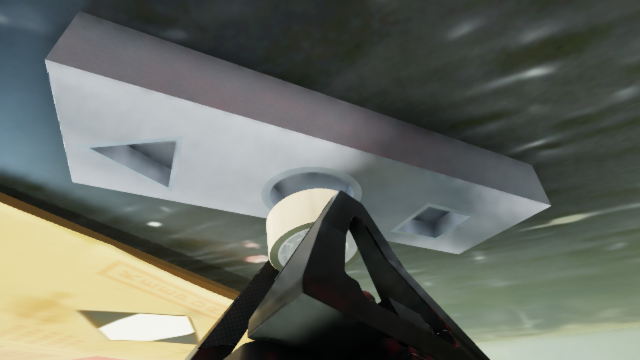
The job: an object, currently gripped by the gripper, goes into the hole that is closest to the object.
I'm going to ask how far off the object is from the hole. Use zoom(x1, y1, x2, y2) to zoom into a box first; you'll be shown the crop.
zoom(210, 100, 410, 300)
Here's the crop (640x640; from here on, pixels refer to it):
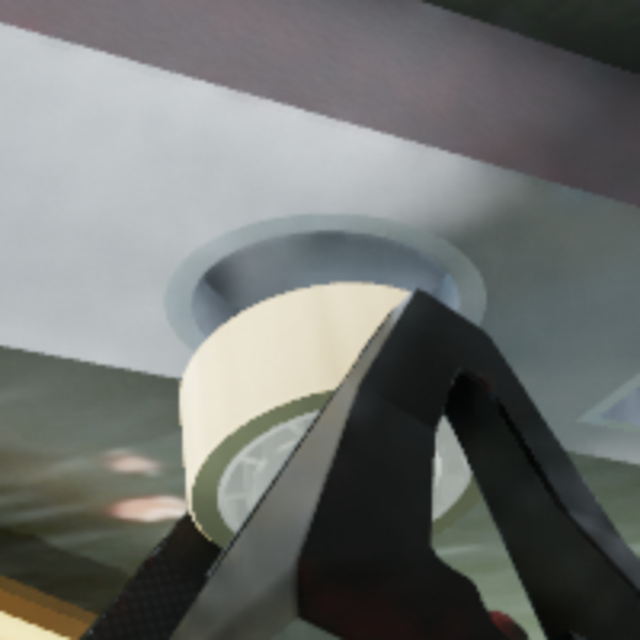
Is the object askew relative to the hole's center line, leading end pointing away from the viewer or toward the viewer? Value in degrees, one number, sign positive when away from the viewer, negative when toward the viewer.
11
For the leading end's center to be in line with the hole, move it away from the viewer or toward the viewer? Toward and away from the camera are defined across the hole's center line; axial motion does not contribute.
away
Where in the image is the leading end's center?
(327, 384)
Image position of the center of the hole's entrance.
(325, 310)
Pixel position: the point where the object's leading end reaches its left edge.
(180, 404)
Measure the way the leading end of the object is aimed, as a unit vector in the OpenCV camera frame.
[-0.17, -0.69, 0.70]
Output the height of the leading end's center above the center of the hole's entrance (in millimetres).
19
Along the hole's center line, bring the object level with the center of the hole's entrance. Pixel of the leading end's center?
(325, 276)
